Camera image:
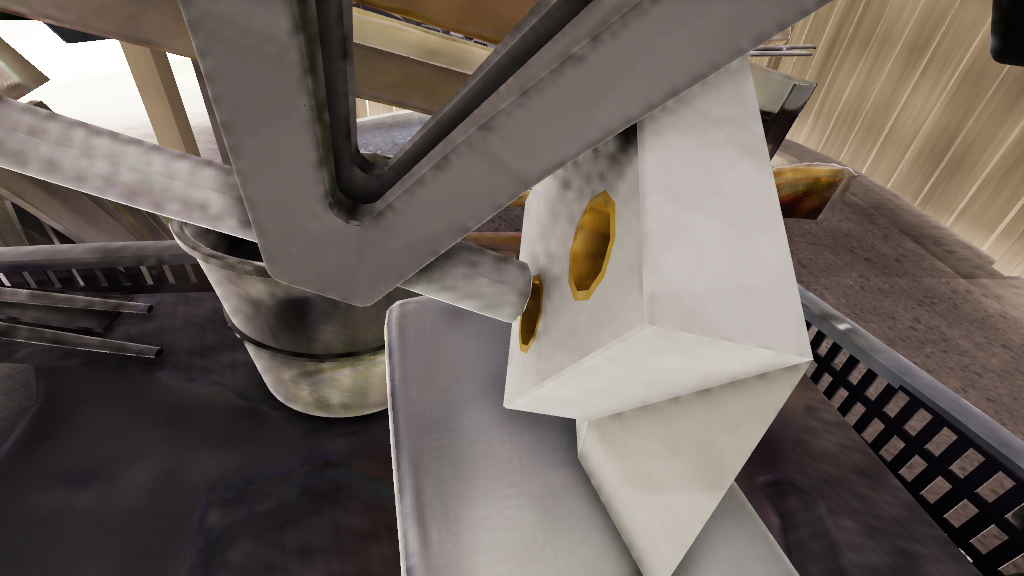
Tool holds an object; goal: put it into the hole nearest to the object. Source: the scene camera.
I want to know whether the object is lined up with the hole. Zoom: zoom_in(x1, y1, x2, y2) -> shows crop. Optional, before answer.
zoom_in(390, 220, 570, 400)
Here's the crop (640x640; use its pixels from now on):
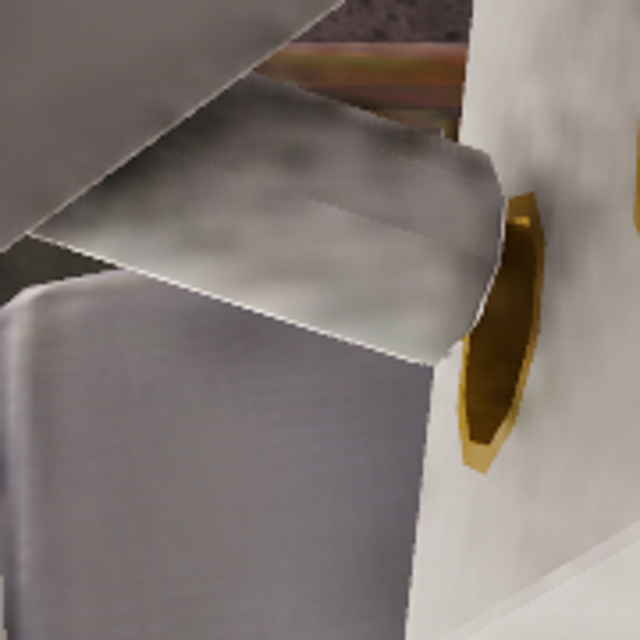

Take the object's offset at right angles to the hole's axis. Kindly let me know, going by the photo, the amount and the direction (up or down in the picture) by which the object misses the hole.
Up, 3.0 mm

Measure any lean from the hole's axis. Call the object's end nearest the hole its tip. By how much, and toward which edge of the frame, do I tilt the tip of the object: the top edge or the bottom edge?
5° toward the top edge

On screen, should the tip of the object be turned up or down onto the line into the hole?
up

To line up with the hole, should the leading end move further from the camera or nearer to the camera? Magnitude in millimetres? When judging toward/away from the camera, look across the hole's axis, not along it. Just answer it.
1.6 mm further

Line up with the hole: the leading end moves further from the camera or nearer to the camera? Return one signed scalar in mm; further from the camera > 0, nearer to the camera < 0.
1.6

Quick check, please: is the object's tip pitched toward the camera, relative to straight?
No

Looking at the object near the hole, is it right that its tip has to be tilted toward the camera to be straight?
Yes
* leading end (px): (459, 261)
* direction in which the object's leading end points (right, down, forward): [0.89, 0.29, 0.35]
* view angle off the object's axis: 68°
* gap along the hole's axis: 3.1 mm
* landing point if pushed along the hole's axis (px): (517, 273)
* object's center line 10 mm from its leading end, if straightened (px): (265, 220)
